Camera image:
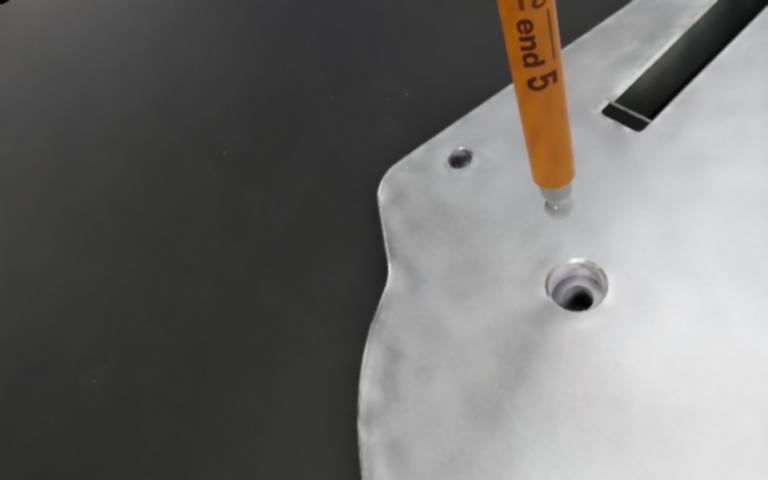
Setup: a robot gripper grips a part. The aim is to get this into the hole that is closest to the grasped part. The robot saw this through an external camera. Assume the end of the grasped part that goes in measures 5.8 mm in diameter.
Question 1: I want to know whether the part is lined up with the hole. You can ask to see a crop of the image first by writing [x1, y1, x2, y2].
[460, 70, 710, 320]
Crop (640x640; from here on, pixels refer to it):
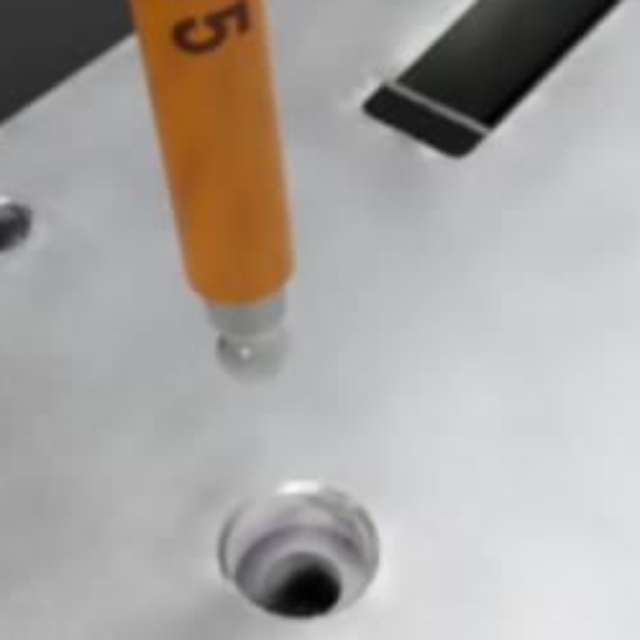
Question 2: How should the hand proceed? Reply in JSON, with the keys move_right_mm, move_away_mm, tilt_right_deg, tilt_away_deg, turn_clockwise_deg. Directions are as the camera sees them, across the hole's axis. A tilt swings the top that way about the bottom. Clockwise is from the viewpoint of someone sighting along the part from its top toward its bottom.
{"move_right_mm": 1.1, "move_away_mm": -4.9, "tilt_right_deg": 0, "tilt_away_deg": -5, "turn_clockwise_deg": 0}
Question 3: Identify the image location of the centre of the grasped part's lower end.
(256, 364)
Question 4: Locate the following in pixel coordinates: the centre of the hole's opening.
(297, 549)
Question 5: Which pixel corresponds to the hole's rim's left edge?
(224, 558)
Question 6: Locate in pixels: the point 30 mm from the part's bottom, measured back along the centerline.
(206, 65)
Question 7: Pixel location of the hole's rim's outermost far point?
(288, 488)
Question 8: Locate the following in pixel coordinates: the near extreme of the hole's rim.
(307, 614)
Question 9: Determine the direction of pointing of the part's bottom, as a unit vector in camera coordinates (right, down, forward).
[0.30, 0.59, 0.75]
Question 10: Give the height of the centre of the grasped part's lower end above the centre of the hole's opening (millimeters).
21.0 mm
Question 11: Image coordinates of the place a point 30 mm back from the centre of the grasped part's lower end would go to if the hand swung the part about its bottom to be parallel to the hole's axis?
(215, 94)
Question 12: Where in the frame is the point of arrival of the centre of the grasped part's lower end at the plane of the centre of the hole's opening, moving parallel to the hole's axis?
(276, 501)
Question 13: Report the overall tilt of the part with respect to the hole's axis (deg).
5°
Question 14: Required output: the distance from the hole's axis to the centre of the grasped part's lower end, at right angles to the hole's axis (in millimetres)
5.0 mm
